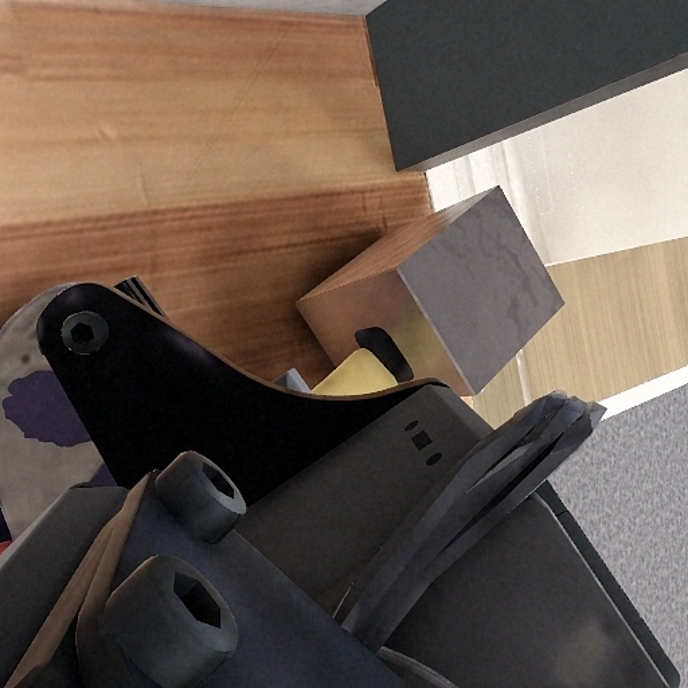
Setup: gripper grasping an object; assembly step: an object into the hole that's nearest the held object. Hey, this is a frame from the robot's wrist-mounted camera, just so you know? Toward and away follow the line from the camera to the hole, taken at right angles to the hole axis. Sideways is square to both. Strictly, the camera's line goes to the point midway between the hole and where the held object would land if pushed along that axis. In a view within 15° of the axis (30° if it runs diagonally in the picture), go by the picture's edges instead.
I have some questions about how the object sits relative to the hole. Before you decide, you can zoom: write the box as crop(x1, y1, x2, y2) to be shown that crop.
crop(300, 290, 440, 430)
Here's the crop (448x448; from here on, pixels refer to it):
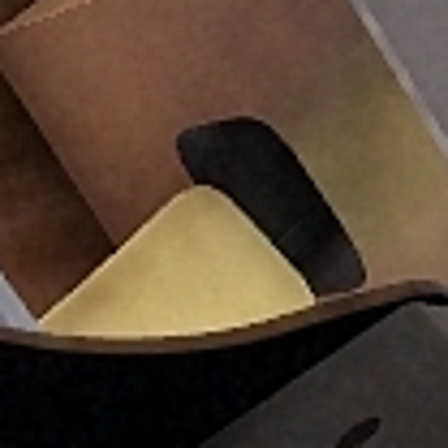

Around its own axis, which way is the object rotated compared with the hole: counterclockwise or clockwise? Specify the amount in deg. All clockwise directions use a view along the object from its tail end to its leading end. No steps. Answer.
19.7° counterclockwise

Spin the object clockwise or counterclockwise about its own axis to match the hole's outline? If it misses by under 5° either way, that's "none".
clockwise

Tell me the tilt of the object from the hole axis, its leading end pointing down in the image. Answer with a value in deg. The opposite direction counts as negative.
0.0
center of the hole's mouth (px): (269, 209)
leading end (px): (248, 255)
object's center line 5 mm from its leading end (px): (205, 292)
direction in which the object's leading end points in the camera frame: [0.67, -0.56, 0.48]
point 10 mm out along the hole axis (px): (186, 283)
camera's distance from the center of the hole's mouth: 18.3 cm
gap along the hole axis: 4 mm
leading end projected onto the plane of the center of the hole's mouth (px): (279, 227)
